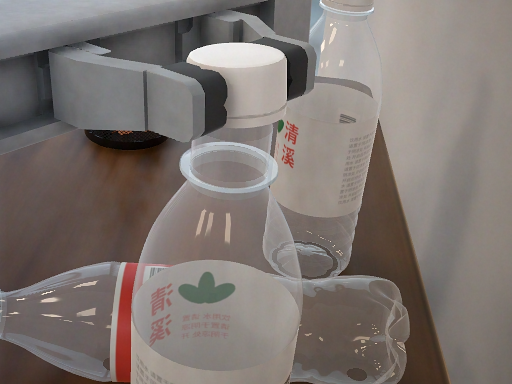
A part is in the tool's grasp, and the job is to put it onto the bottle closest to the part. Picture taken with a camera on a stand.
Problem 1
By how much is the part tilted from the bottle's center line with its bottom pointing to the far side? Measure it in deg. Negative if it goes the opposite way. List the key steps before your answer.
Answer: If it were straight, the part would be seen about 66° from end-on
It's seen about 71° from end-on
Its top leans 71 - 66 = 5° to the far side, so its bottom points to the near side
Answer: -5

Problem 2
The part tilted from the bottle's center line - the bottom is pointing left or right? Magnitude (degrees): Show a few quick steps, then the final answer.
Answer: Bottom at (237,111)
10 mm back along its center line: (236,80)
If it were straight, that would be at (239,81)
The difference has a component of 3.0 px left
At about 3.25 px/mm, that's 3.0 / 3.25 = 0.9 mm
Its top leans asin(0.9 / 10) = 5° that way, so its bottom points right
Answer: 5° right

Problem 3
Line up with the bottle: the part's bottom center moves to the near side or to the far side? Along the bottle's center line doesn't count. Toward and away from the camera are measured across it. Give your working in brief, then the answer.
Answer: Bottom at (237,111), bottle at (229,162)
Gap along the axis ≈ 20.5 mm
Pushed straight on, it lands at (231,168)
Its miss has a component of 5.2 px to the near side
Scale that way ≈ 1.44 px/mm
Offset = 5.2 / 1.44 = 3.6 mm
Answer: far side

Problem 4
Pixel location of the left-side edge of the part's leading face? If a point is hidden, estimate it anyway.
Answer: (187,110)

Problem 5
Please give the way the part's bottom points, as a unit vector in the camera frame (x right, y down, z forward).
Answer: [-0.01, 0.90, 0.43]

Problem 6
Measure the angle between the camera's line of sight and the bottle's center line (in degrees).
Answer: 62
